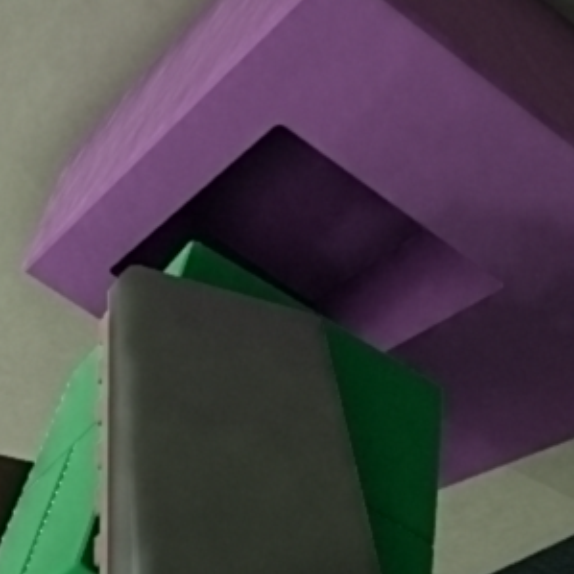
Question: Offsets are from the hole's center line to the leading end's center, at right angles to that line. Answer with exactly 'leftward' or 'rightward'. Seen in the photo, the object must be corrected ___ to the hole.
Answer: rightward
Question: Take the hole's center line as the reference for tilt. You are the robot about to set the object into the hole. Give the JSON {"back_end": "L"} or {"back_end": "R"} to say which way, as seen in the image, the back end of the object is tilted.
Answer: {"back_end": "L"}
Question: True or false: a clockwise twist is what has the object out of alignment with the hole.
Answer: False
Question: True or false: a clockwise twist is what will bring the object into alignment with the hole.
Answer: True
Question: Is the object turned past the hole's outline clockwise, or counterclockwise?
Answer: counterclockwise
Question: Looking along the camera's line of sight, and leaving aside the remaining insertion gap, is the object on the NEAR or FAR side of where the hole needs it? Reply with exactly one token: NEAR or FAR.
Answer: FAR
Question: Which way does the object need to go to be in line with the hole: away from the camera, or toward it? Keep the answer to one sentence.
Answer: It needs to go toward the camera.
